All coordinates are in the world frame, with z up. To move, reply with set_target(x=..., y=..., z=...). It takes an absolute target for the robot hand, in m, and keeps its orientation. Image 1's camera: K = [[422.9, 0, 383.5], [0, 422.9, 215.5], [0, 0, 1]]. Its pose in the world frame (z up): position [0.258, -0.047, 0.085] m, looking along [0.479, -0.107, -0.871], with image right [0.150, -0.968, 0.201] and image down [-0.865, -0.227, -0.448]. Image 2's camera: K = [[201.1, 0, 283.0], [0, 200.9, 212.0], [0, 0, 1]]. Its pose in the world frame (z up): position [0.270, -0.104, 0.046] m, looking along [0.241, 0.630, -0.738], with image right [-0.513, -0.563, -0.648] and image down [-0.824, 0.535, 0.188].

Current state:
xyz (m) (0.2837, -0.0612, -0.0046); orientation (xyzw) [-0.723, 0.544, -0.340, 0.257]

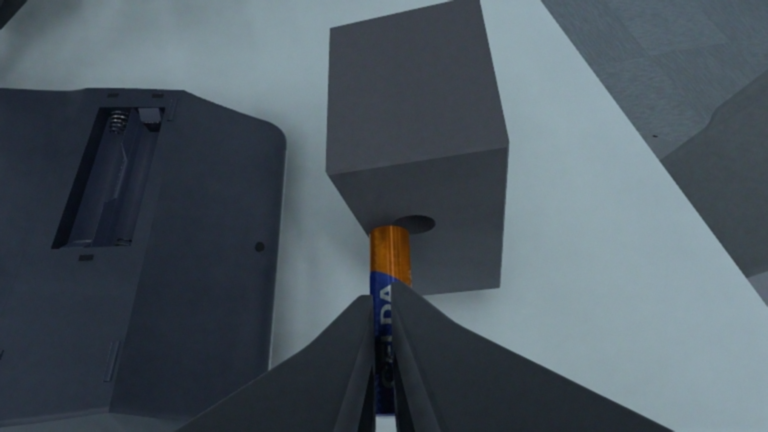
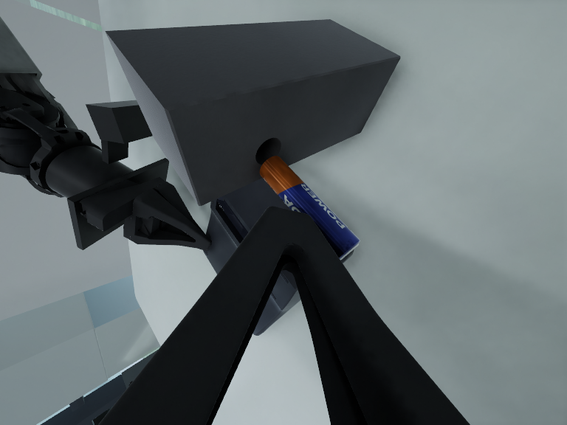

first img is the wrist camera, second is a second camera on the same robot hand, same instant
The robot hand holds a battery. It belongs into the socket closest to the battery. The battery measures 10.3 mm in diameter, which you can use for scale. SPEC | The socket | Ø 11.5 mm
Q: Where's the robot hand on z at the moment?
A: -0.0046
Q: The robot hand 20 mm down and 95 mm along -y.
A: set_target(x=0.2837, y=-0.1562, z=-0.0246)
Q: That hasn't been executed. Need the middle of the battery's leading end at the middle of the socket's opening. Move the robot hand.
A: set_target(x=0.2848, y=-0.0668, z=-0.0014)
